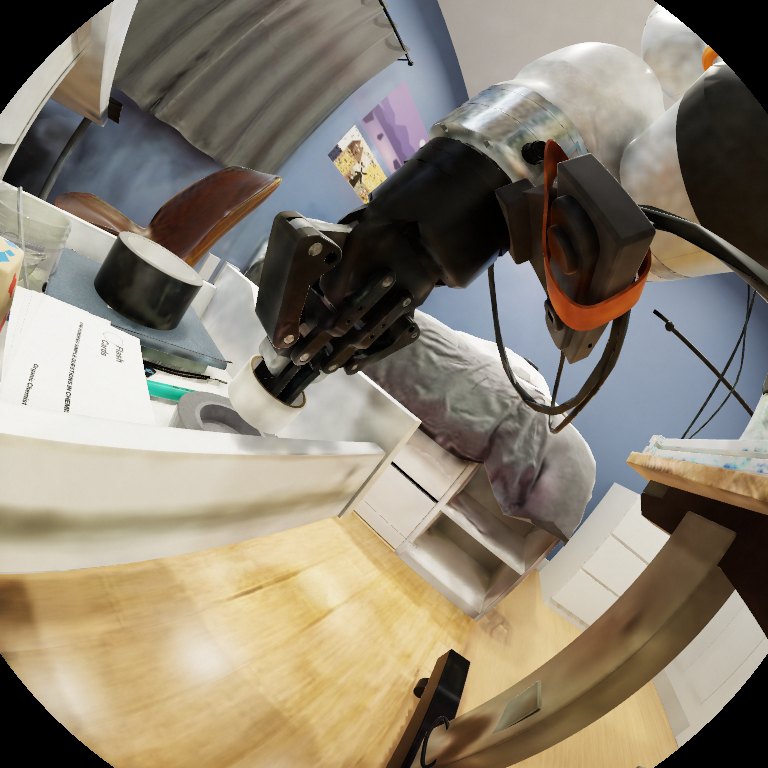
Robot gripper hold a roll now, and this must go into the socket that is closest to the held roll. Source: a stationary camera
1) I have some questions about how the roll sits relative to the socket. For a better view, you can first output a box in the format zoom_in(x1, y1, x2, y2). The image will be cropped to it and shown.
zoom_in(150, 390, 330, 570)
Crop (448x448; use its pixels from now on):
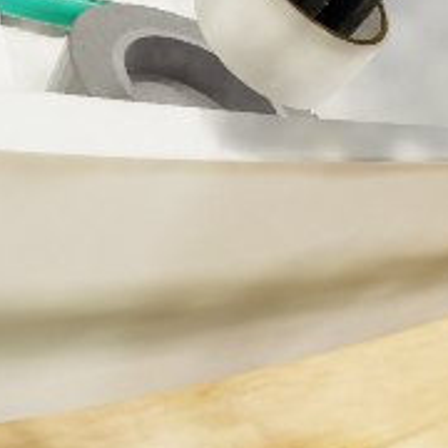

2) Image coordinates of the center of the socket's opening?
(203, 90)

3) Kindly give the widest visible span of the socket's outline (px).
176 px

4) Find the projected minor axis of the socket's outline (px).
82 px

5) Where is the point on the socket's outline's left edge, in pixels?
(129, 44)

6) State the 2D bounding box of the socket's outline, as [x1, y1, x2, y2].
[124, 35, 280, 151]

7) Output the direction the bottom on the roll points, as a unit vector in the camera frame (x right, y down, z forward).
[-0.72, 0.66, 0.21]

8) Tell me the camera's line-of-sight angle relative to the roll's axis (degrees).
60 degrees

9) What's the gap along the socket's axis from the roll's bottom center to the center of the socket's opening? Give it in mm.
26 mm

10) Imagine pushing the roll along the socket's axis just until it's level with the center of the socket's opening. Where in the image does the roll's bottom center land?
(222, 116)

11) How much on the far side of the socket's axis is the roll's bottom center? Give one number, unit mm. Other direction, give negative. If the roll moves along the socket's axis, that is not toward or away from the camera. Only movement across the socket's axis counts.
-7

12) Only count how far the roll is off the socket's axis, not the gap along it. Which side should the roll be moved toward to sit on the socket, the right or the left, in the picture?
left

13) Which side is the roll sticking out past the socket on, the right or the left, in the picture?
right

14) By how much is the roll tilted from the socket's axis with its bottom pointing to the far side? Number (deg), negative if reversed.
9

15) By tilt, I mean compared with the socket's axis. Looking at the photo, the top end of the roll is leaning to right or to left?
right
